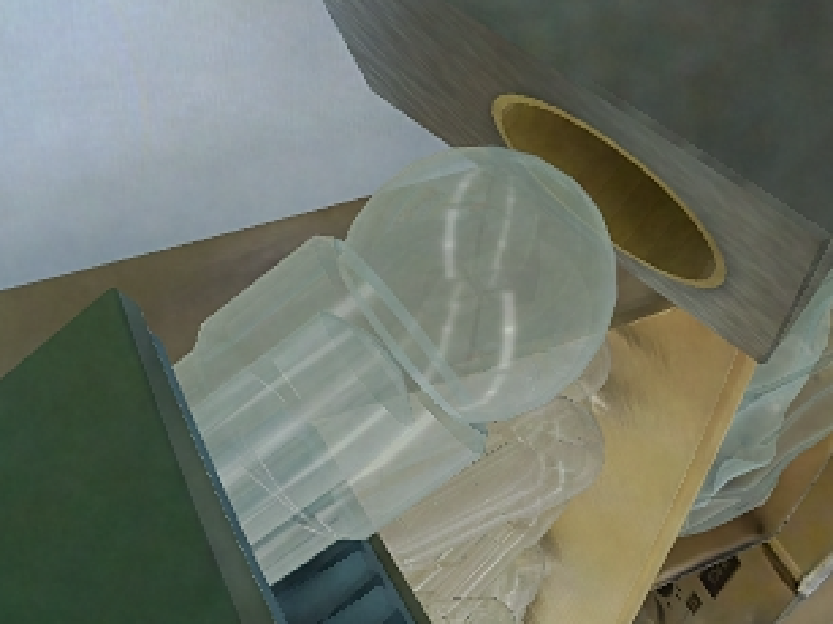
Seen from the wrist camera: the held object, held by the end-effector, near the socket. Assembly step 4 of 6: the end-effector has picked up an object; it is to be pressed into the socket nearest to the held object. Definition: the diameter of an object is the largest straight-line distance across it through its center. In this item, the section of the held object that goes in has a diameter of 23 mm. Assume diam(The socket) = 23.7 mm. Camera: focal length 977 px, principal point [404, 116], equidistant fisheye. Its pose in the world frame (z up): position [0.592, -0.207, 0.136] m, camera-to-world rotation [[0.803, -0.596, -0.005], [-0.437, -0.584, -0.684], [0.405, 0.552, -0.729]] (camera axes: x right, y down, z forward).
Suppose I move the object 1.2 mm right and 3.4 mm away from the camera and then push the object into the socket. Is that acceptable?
No. Swing the object's back end 12 degrees right and 9 degrees towards the camera, pivoting on its leading end. Then make that move, and guide it straight in.

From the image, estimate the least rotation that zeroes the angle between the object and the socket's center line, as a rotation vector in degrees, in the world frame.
[0, 15, 0]

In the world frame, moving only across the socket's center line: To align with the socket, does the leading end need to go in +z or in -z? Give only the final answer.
-z

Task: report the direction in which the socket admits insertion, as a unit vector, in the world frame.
[0.96, 0.00, -0.29]

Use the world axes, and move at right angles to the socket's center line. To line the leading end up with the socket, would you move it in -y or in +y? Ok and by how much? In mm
3.5 mm -y

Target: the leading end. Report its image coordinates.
[585, 197]

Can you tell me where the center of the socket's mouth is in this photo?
[605, 195]

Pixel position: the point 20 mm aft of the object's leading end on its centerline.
[399, 344]

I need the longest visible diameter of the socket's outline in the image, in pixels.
269

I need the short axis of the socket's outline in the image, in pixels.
76

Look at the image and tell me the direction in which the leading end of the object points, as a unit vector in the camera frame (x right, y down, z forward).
[0.79, -0.62, 0.02]

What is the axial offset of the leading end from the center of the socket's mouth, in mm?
2.2

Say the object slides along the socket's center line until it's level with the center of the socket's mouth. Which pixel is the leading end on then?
[601, 177]

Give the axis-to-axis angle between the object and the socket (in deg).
15
